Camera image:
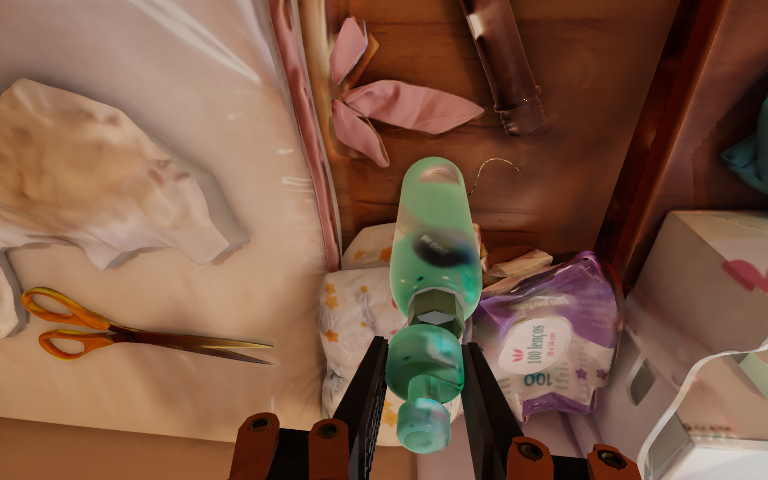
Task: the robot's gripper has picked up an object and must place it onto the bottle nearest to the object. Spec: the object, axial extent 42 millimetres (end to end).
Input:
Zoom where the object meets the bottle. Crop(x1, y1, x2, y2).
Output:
crop(310, 250, 540, 480)
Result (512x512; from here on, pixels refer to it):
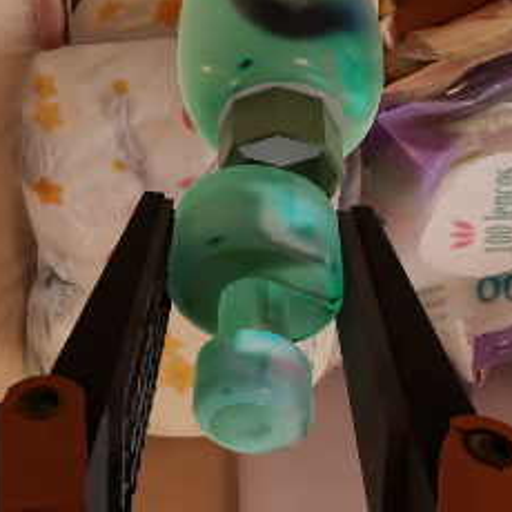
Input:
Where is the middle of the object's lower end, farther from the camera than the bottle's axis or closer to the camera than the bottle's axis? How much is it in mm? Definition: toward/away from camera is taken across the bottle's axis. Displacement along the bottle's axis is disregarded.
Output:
Closer, 1.8 mm
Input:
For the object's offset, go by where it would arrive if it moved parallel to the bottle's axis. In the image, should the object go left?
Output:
No
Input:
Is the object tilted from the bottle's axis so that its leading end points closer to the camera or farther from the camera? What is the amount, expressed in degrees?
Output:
Farther, 3.9°
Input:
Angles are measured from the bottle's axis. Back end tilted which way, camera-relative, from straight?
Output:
Toward the camera.
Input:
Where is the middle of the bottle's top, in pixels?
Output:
(280, 176)
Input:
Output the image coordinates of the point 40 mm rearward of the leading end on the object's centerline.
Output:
(252, 415)
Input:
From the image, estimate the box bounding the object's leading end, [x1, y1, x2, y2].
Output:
[174, 162, 338, 277]
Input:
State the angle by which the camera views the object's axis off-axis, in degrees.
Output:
48.0°
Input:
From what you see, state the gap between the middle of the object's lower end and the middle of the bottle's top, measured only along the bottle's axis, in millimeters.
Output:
14.2 mm
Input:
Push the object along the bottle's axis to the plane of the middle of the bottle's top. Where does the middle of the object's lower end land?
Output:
(255, 170)
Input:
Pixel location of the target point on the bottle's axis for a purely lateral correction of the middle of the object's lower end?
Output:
(281, 229)
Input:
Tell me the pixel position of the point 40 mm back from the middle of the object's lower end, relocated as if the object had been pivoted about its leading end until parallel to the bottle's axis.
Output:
(253, 424)
